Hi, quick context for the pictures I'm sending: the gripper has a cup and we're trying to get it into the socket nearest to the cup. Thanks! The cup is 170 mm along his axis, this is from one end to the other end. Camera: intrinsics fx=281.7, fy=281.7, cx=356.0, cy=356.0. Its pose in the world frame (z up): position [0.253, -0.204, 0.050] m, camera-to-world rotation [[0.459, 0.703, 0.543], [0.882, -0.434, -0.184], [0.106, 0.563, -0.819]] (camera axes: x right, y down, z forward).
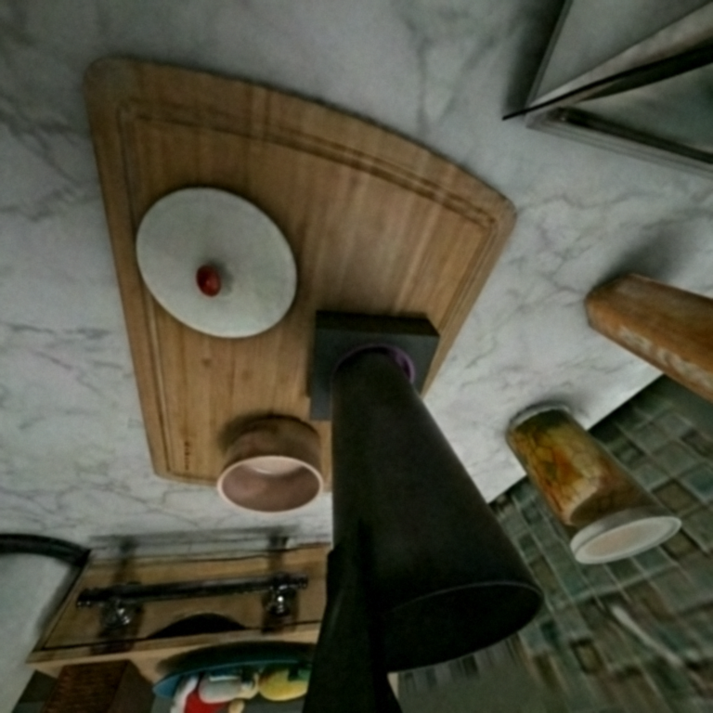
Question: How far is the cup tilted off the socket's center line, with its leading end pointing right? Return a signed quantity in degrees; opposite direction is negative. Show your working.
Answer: Leading end at (368, 386)
50 mm back along its center line: (379, 424)
If it were straight, that would be at (377, 427)
The difference has a component of 3.2 px right
At about 1.29 px/mm, that's 3.2 / 1.29 = 2.5 mm
Its tail end leans asin(2.5 / 50) = 3° that way, so its leading end points left
=> -3
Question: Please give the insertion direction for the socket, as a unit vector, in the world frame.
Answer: [0.00, 0.00, -1.00]
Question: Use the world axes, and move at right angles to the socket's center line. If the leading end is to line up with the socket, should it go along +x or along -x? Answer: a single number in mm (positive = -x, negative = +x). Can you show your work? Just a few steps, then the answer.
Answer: Move right ≈ 5.0 mm, along [0.28, 0.96, 0.00]
Move to the far side ≈ -0.8 mm, along [0.96, -0.28, 0.00]
x: 5.0 × 0.28 + -0.8 × 0.96 = 0.6 mm
=> -0.6
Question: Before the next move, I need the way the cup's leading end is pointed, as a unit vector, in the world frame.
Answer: [0.04, -0.06, -1.00]
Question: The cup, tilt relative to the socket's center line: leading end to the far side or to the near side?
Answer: Far side
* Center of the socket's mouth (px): (372, 381)
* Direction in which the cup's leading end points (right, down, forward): [-0.14, -0.51, 0.85]
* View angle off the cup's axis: 38°
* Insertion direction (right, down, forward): [-0.11, -0.56, 0.82]
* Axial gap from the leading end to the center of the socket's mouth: 4.2 mm
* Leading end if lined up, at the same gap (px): (373, 384)
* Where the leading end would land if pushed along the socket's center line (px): (367, 383)
